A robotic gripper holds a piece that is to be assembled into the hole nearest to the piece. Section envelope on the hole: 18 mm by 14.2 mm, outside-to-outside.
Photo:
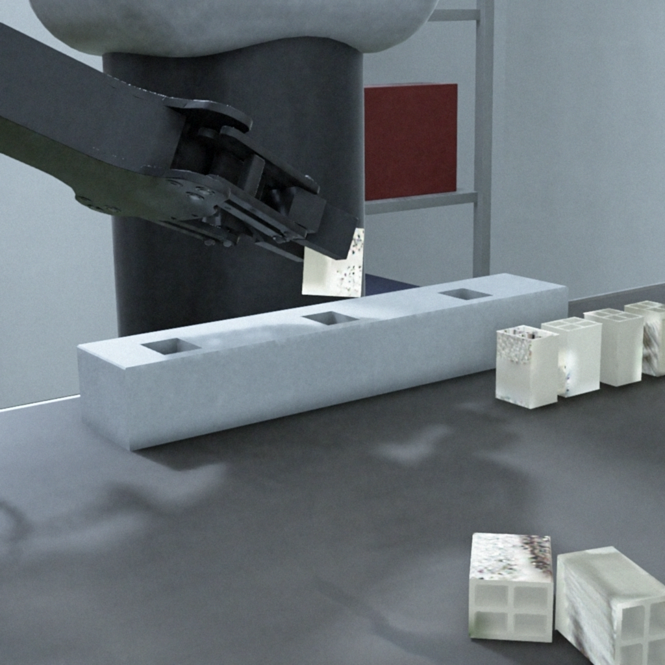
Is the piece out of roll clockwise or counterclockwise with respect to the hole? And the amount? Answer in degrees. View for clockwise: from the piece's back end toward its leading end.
1 degree counterclockwise
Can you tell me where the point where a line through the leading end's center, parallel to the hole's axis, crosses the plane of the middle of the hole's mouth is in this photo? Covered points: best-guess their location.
(331, 318)
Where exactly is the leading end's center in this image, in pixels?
(331, 295)
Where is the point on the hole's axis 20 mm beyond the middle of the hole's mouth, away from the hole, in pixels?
(329, 262)
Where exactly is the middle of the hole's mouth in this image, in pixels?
(330, 317)
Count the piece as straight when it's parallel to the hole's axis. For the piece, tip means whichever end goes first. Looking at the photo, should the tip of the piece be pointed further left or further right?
It should be pointed further right.
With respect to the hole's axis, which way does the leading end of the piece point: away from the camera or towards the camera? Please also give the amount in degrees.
12 degrees towards
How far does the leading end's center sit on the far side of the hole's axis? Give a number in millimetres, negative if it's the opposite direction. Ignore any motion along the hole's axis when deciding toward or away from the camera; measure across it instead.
-2
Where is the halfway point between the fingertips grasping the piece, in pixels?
(327, 242)
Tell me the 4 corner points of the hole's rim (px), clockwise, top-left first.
(299, 316), (331, 310), (360, 319), (328, 325)
